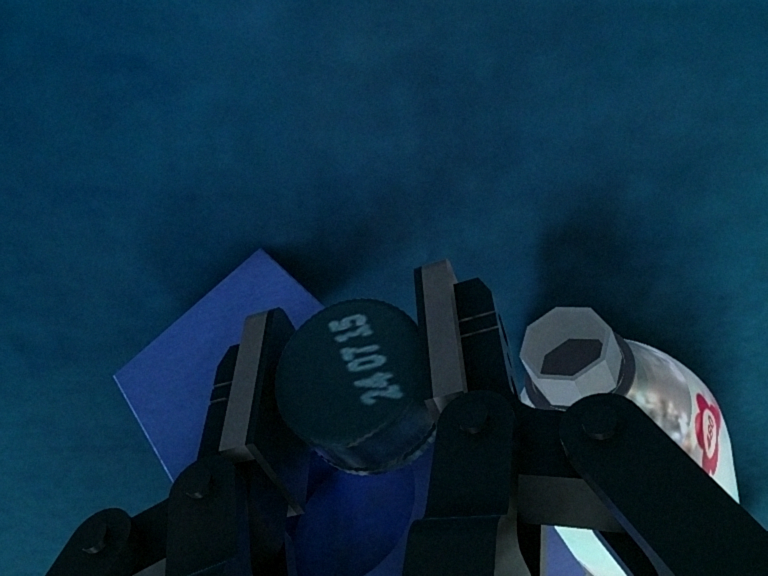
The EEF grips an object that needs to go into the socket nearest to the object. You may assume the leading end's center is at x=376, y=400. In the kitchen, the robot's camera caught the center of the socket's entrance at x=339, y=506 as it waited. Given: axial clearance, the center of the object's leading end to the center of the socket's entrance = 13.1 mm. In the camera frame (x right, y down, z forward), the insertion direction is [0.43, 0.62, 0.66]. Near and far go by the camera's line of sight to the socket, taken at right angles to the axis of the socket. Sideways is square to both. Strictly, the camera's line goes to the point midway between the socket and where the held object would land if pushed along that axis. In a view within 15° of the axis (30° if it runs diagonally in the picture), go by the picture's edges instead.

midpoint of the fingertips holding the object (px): x=362, y=338
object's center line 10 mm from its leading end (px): x=360, y=381
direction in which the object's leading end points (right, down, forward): [0.30, 0.47, 0.83]
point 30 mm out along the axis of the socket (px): x=263, y=434
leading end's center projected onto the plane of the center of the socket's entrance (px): x=403, y=432

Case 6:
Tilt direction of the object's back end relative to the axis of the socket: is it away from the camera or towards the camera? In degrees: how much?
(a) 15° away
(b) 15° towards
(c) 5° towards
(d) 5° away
b

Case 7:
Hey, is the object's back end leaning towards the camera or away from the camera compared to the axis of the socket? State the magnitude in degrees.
15° towards

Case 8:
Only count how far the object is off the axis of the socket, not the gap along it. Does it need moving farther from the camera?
No.

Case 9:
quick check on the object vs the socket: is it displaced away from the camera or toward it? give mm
away from the camera, 2.1 mm

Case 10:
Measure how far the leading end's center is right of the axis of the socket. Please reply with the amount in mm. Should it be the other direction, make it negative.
20.1
